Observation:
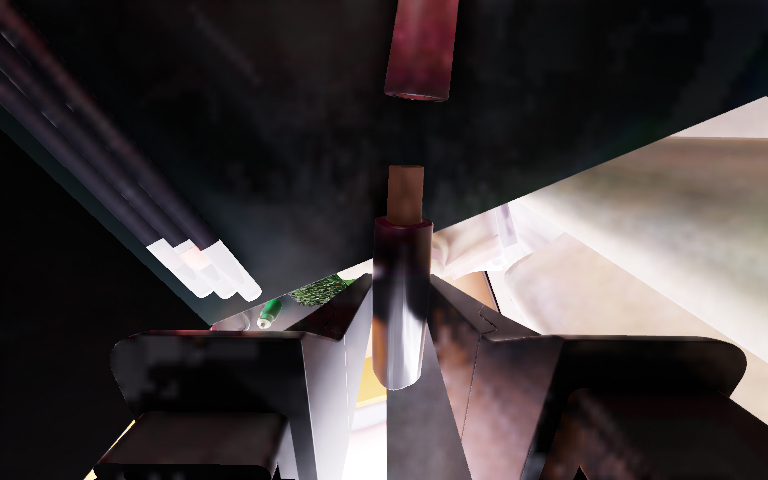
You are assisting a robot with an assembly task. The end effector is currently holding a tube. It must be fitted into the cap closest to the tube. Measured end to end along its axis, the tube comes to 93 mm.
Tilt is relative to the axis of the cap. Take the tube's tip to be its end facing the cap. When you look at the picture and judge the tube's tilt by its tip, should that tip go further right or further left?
The tip should go further right.
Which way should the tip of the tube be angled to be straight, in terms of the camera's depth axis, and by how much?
Toward the camera, 5°
